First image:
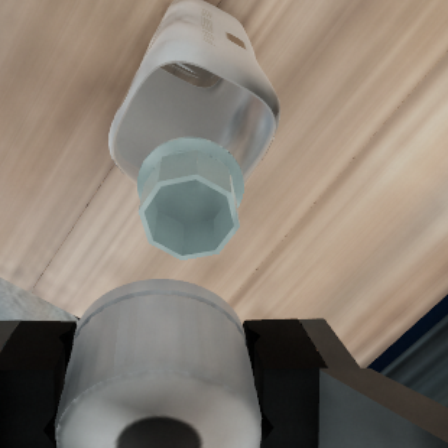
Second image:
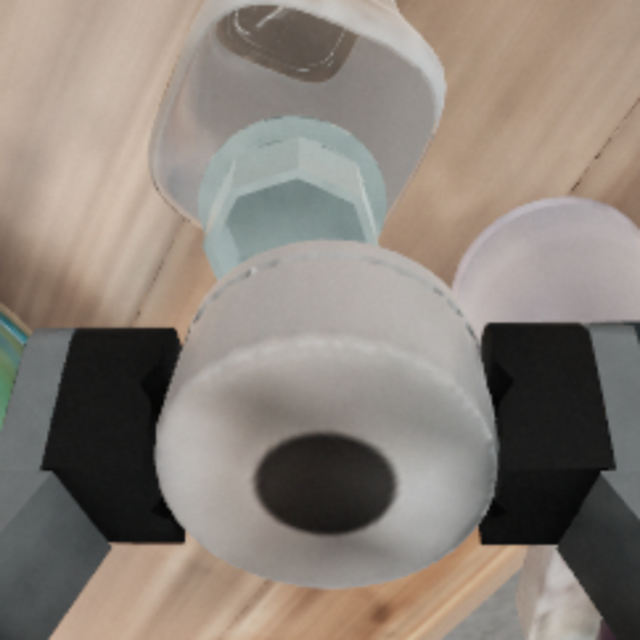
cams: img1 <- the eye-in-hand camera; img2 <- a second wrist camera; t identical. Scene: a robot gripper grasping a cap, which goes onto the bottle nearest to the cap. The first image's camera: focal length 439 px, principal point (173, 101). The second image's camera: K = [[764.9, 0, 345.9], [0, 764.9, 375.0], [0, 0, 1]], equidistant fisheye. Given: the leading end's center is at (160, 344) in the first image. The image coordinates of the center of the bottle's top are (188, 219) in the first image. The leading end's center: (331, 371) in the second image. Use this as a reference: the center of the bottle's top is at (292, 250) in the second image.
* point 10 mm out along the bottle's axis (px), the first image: (188, 244)
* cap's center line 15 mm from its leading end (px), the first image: (159, 428)
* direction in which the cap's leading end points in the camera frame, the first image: [-0.02, -0.35, 0.94]
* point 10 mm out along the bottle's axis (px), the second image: (291, 285)
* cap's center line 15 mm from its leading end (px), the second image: (326, 468)
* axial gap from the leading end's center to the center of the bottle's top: 34 mm
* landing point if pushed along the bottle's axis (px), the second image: (322, 227)
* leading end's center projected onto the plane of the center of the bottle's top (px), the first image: (171, 230)
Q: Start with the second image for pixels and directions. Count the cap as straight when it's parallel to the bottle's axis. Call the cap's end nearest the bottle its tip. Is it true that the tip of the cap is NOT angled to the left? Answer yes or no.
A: yes
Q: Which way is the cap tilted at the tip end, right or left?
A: Right
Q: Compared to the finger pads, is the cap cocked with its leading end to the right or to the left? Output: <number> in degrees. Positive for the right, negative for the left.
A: 0
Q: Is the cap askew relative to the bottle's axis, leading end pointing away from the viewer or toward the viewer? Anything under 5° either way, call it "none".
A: none
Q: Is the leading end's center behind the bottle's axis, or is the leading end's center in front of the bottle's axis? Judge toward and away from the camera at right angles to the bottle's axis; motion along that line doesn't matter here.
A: in front
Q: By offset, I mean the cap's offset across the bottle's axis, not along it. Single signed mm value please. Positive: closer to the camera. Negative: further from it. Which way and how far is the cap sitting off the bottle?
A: 4
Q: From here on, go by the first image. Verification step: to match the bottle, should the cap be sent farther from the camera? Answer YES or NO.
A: NO
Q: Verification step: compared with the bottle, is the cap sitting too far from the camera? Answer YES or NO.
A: YES
